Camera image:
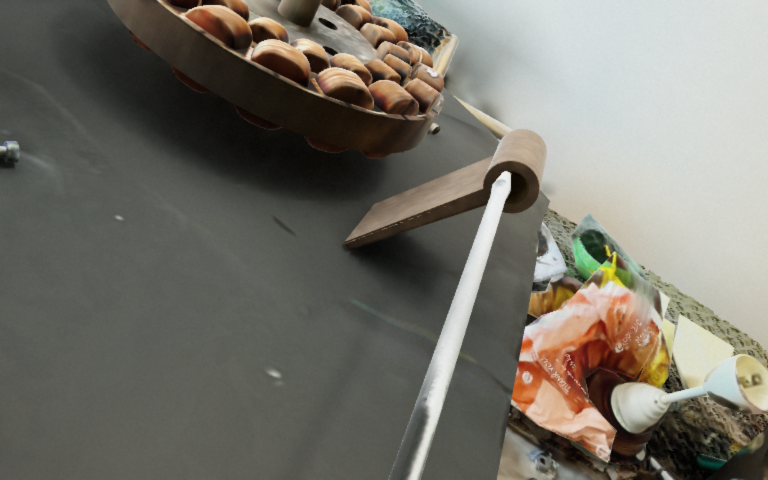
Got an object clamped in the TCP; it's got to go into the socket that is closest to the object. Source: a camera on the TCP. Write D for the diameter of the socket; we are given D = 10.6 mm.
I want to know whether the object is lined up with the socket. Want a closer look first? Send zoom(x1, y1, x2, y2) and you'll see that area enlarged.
zoom(450, 120, 580, 250)
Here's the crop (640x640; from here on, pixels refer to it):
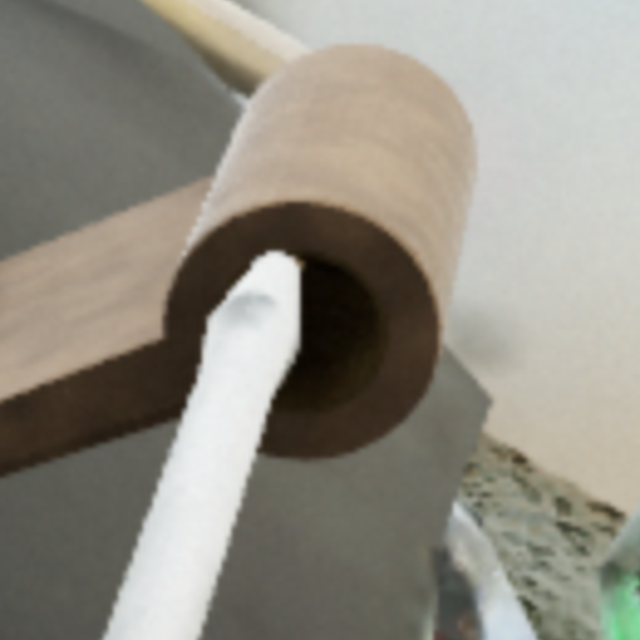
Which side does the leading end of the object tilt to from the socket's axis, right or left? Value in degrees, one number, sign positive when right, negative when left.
0
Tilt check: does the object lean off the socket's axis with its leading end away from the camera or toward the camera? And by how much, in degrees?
toward, 1°
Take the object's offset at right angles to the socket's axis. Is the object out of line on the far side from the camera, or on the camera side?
On the camera side, 6 mm.
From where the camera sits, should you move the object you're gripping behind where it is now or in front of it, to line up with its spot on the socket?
Behind
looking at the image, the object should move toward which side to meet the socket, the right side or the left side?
the right side
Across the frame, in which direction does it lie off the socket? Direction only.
left
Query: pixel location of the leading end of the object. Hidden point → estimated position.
[275, 275]
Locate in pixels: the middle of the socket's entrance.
[300, 333]
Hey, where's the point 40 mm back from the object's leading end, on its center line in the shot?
[195, 521]
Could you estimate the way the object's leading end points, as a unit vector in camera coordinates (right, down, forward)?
[0.26, -0.41, 0.88]
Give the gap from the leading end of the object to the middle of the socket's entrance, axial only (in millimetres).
8 mm
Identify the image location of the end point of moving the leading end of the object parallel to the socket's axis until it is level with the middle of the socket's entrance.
[289, 236]
